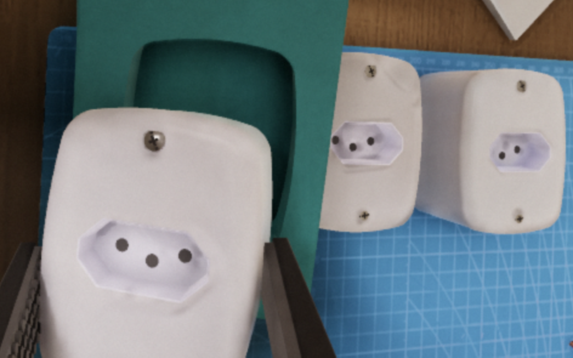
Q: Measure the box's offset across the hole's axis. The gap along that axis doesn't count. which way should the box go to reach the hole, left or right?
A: right
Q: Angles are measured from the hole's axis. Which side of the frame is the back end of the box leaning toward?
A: Left
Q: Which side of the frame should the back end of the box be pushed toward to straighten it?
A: Right
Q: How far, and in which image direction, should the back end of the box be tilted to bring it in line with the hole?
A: 10.2° to the right
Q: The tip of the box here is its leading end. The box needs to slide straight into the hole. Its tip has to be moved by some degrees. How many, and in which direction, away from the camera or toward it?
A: 12.3 degrees, toward the camera.
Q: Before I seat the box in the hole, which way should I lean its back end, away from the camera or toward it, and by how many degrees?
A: Away from the camera, by 12.3 degrees.
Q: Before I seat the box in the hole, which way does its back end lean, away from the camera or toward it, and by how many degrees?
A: Toward the camera, by 12.3 degrees.
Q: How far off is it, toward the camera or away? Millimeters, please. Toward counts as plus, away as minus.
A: -23.3 mm
